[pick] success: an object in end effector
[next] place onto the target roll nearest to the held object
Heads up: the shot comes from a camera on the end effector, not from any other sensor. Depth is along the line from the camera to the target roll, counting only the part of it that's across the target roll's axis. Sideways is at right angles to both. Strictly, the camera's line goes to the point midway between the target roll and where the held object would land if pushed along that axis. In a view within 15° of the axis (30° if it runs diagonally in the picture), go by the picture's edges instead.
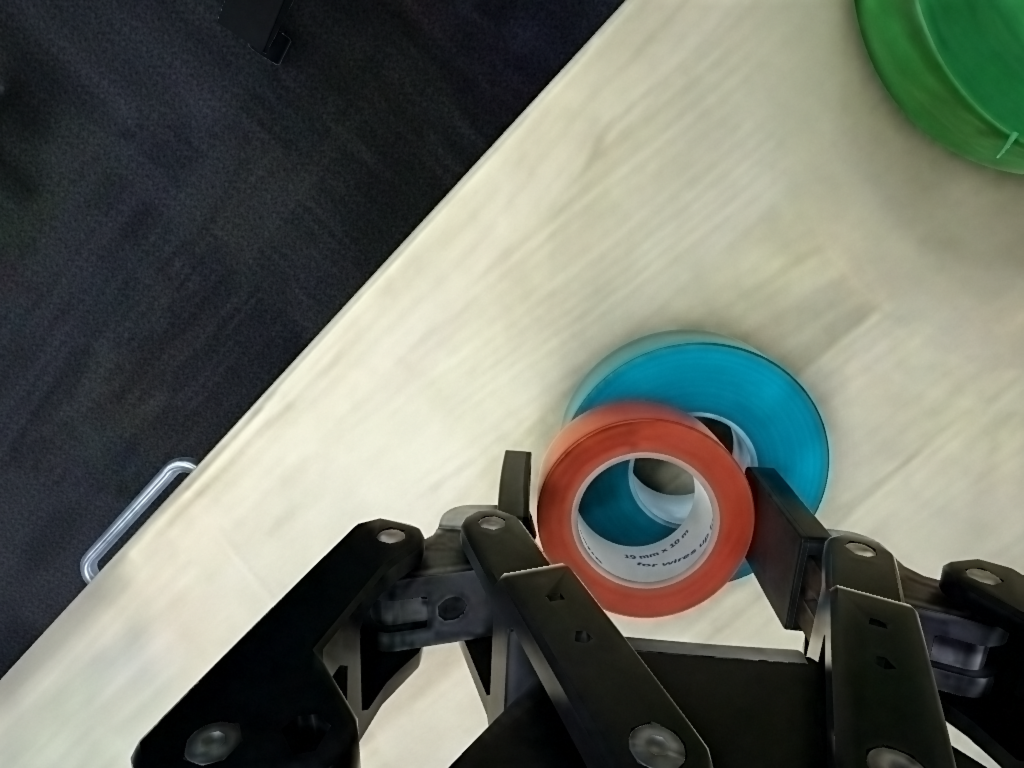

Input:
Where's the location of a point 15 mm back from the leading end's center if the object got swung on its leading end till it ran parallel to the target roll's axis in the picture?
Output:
[640, 516]
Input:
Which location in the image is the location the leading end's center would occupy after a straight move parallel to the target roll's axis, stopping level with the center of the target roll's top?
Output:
[632, 487]
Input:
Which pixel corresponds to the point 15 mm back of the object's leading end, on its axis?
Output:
[641, 513]
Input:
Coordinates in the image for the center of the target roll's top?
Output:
[692, 472]
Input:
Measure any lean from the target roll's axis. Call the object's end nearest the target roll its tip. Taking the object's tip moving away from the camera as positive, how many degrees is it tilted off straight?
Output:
3°
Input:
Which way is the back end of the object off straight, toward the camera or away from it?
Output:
Toward the camera, by 3°.
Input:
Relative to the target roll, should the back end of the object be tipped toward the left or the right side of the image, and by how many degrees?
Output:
Toward the left side, 2 degrees
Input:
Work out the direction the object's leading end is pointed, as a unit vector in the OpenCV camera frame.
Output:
[0.06, -0.21, 0.98]
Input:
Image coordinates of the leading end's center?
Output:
[633, 490]
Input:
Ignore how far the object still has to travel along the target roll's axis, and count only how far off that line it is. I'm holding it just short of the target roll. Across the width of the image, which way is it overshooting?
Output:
To the left.
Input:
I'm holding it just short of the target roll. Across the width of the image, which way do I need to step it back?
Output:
To the right.
